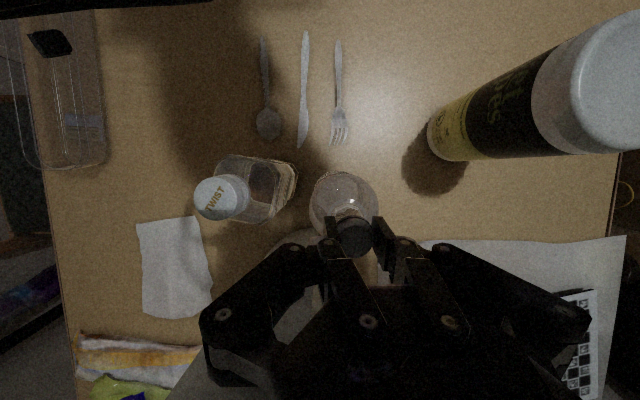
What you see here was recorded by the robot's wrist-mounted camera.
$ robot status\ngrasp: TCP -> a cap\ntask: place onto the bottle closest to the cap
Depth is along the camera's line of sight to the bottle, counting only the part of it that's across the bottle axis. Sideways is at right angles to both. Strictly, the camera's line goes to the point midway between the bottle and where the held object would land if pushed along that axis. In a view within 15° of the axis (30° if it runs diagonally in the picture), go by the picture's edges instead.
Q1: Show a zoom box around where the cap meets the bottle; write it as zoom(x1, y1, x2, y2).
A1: zoom(300, 190, 400, 290)
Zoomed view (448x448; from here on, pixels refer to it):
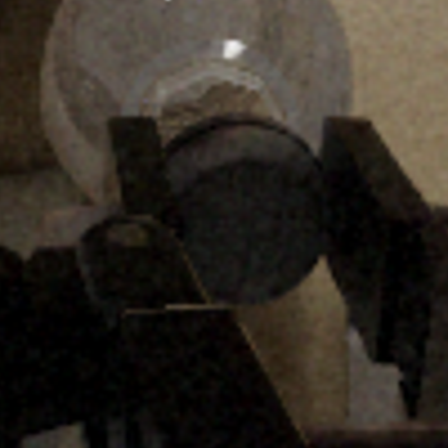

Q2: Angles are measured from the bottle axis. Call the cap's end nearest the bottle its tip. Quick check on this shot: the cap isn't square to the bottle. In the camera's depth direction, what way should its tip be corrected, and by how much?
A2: Away from the camera, 11°

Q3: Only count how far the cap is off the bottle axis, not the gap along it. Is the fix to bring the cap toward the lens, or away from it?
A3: Toward the lens, 8.9 mm.

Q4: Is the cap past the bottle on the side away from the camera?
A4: Yes

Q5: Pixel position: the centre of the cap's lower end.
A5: [234, 199]

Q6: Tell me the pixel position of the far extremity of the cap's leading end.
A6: [266, 275]

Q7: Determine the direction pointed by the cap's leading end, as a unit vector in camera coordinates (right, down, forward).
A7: [-0.04, -0.31, 0.95]

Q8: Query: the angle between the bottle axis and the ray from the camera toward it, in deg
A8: 14°

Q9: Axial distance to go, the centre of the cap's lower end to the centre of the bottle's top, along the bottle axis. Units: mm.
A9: Unclear from nearly end-on: about 2 to 21 mm. A side view would help.

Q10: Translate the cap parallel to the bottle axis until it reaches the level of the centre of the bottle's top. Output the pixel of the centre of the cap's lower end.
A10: [230, 190]

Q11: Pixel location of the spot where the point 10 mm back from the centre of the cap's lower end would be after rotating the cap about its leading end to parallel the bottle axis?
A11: [241, 218]
